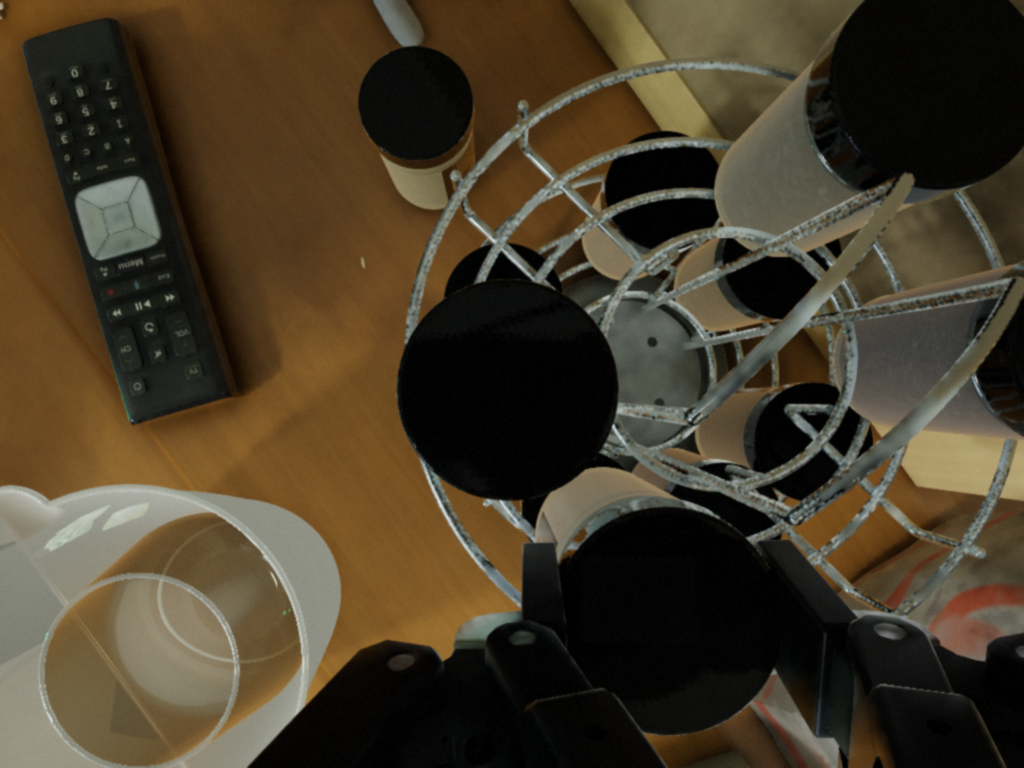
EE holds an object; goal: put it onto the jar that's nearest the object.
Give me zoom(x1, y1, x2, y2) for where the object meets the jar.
zoom(470, 420, 800, 750)
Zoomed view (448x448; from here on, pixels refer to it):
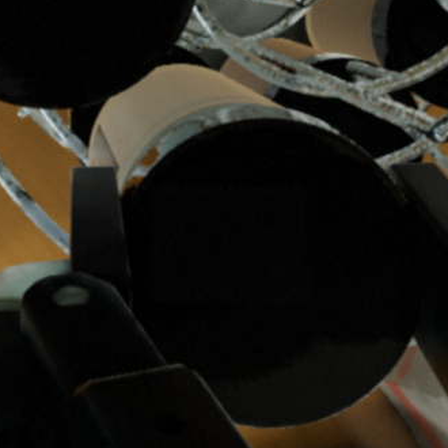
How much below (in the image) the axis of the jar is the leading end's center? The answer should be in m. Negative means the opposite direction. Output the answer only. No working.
+0.0004
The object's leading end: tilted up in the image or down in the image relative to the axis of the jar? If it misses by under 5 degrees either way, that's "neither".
neither
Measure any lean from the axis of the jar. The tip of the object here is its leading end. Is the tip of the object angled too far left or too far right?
Too far right
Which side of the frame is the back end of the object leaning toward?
Left
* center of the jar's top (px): (242,232)
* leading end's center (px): (255,249)
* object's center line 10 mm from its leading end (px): (265,269)
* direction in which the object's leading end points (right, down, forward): [0.04, 0.00, 1.00]
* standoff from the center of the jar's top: 0.0083 m
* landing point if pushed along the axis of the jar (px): (244,235)
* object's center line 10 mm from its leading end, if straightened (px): (269,268)
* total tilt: 4 degrees
